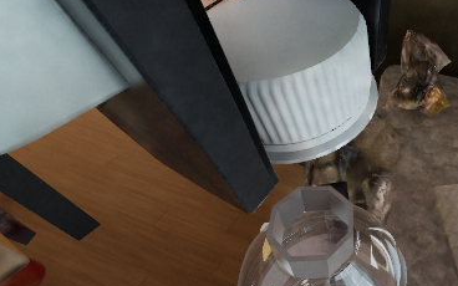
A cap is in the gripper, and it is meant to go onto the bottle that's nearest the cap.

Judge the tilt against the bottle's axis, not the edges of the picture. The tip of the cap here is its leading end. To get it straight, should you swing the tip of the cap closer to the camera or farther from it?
closer

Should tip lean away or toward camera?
toward

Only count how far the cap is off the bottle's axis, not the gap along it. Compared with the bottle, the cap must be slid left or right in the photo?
Left

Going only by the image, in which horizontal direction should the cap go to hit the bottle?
Leftward

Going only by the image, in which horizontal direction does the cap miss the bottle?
Rightward

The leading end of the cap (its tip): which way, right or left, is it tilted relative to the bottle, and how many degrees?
Right, 8°

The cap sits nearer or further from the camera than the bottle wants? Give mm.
Further, 4.4 mm.
